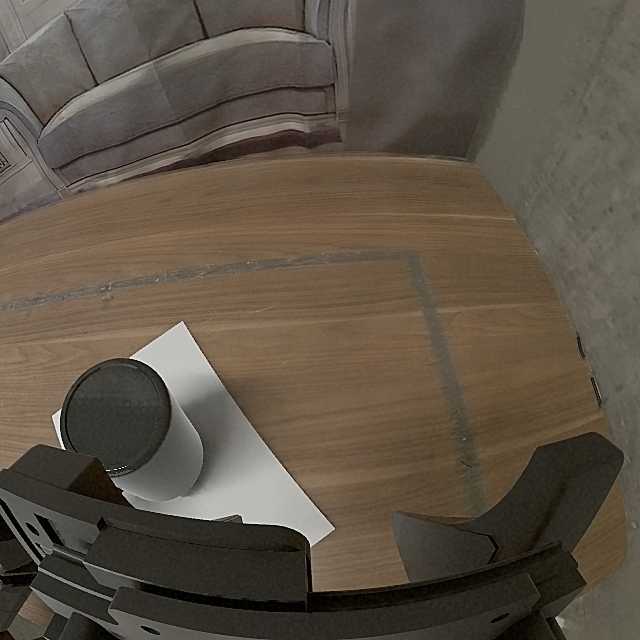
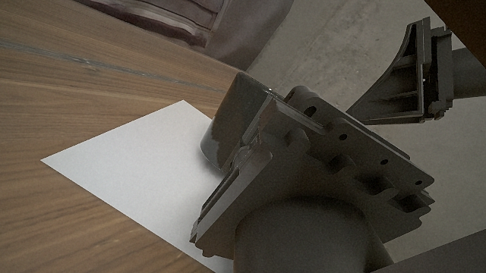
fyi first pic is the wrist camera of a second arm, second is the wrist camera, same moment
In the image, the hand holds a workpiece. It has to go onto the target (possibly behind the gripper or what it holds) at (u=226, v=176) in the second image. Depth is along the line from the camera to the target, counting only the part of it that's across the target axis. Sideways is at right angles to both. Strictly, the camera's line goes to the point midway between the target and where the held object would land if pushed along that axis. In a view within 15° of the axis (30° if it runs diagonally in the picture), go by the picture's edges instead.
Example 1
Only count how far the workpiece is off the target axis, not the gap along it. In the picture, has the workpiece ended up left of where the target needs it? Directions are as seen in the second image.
Yes

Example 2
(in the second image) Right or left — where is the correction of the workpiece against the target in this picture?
Right

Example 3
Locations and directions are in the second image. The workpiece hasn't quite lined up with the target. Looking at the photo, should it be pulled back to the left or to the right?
It should be pulled back to the right.

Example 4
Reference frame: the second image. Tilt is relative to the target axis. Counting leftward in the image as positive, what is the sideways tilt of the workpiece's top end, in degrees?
5°

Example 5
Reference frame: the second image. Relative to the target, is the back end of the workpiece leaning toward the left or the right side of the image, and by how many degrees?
Toward the left side, 5 degrees

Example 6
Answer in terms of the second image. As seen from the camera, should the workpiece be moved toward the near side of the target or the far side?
near

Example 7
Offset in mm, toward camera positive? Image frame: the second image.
-14 mm

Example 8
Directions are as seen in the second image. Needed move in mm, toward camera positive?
14 mm

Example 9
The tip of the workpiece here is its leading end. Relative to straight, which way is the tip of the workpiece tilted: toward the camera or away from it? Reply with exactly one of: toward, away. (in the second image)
toward
